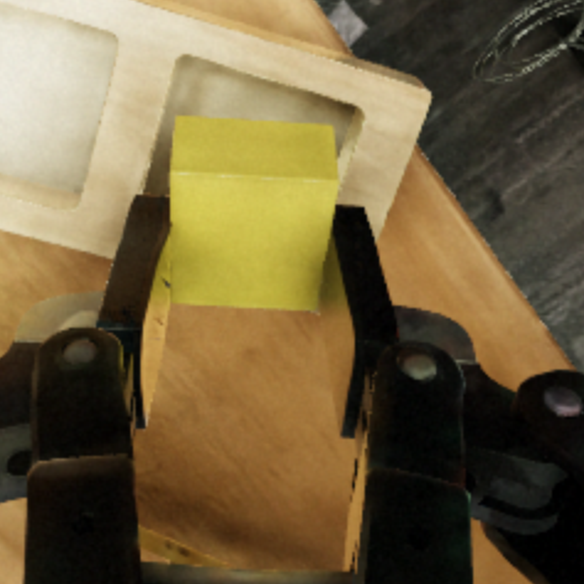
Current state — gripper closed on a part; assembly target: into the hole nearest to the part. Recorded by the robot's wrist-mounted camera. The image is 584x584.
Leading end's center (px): (249, 187)
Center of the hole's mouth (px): (246, 169)
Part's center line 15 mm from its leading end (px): (249, 242)
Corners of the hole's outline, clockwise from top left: (177, 50), (367, 108), (308, 278), (129, 228)
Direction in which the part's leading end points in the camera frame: [-0.01, -0.66, 0.75]
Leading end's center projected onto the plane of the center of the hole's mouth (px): (248, 168)
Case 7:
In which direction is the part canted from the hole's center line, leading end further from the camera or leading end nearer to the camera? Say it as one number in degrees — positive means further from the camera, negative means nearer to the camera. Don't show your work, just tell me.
-23
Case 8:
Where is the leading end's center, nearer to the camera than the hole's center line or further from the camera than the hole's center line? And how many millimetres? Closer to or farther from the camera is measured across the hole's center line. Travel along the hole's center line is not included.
Nearer, 0.2 mm
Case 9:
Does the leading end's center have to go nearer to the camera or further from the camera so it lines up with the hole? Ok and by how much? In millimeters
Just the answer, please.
Further, 0.2 mm
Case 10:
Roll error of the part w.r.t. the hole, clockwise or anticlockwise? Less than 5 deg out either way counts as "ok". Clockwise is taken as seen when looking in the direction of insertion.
Anticlockwise
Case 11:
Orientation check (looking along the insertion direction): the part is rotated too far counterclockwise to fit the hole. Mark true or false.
True
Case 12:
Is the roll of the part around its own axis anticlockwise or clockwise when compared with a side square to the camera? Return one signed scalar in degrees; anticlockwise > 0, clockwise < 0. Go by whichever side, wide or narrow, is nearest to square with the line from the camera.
-3
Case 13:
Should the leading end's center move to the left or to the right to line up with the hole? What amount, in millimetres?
Left, 0.5 mm
